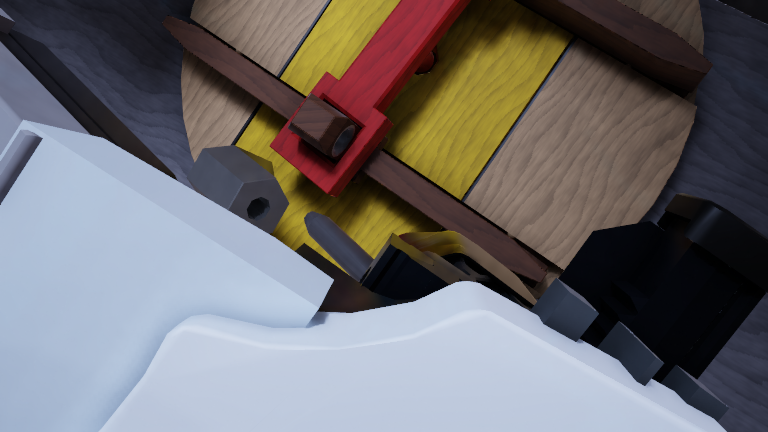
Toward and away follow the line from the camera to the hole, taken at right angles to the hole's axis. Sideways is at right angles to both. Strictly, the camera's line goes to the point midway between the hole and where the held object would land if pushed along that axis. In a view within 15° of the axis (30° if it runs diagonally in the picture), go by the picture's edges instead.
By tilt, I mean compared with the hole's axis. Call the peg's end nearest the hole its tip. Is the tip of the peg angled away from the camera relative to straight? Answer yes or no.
no

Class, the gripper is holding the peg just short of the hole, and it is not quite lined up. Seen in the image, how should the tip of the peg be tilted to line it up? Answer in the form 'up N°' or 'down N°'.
down 4°

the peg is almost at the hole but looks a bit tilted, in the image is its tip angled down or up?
its tip is angled up.

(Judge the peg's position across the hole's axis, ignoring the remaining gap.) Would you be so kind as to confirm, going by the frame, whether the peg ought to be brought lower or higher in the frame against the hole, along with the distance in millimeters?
Lower, 8.0 mm
